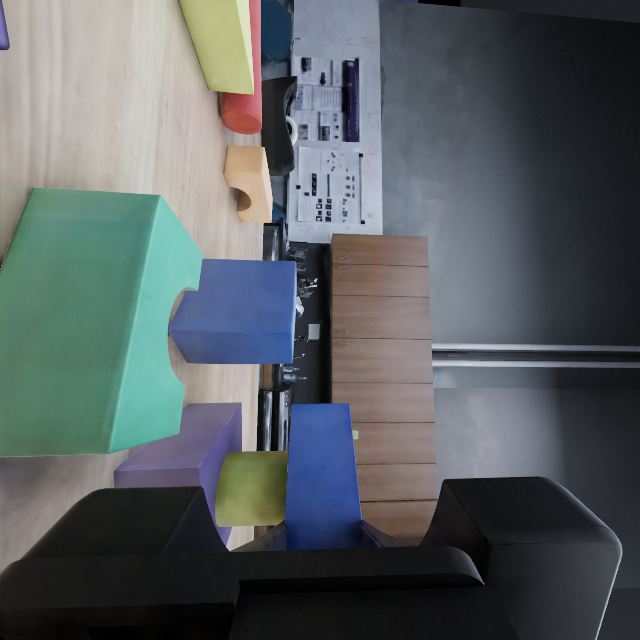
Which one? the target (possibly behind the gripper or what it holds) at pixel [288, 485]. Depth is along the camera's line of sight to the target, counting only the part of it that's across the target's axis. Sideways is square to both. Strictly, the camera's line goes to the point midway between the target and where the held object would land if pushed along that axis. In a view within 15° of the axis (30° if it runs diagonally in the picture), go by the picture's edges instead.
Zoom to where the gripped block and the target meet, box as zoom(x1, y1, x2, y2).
zoom(180, 320, 470, 610)
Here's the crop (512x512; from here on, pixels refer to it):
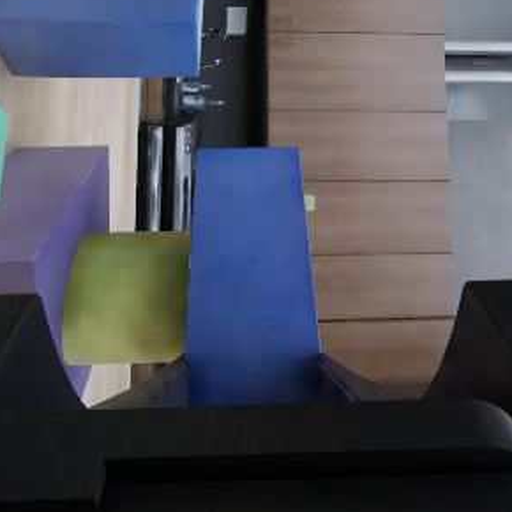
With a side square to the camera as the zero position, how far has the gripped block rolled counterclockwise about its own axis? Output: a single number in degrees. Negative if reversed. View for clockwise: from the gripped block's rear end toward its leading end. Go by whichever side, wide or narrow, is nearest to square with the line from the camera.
-11
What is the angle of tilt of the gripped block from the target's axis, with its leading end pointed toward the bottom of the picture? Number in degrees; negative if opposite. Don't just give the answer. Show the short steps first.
Leading end at (199, 296)
30 mm back along its center line: (283, 294)
If it were straight, that would be at (283, 294)
The difference has a component of 0.0 px toward the top of the picture
At about 3.32 px/mm, that's 0.0 / 3.32 = 0.0 mm
Its rear end leans asin(0.0 / 30) = 0° that way
Answer: 0
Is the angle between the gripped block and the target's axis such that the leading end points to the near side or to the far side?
Far side
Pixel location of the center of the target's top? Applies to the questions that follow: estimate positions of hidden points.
(190, 291)
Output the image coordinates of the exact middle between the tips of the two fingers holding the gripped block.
(248, 366)
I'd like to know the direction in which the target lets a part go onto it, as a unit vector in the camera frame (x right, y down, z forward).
[-1.00, -0.01, -0.06]
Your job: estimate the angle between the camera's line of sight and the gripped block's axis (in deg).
85°
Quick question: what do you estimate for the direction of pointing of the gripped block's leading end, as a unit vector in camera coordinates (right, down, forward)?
[-1.00, 0.02, -0.01]
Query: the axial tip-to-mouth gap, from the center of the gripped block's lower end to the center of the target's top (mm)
2.8 mm
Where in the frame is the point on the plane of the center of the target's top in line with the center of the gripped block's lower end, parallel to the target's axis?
(191, 296)
